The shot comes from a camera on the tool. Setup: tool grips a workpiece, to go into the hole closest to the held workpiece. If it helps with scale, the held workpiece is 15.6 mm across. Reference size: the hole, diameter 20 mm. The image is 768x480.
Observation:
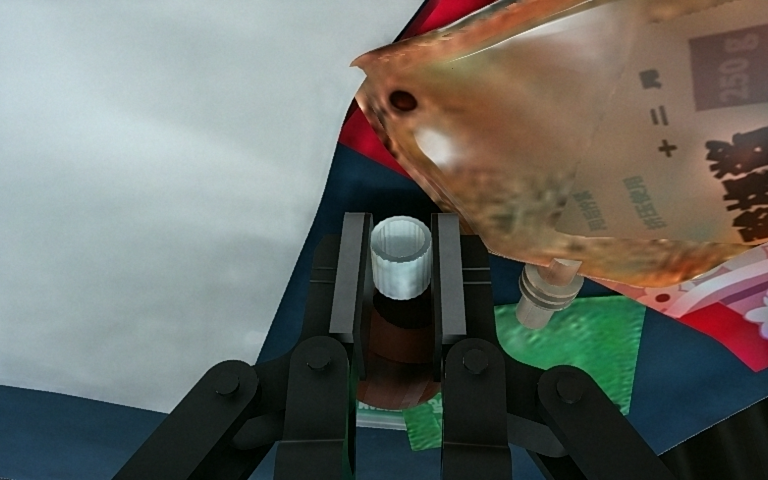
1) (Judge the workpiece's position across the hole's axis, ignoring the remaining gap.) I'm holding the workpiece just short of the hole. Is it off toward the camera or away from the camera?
It's off away from the camera.

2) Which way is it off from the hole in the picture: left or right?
Left

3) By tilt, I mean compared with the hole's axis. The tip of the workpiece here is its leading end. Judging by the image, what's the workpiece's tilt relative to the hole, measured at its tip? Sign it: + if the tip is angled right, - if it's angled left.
12°
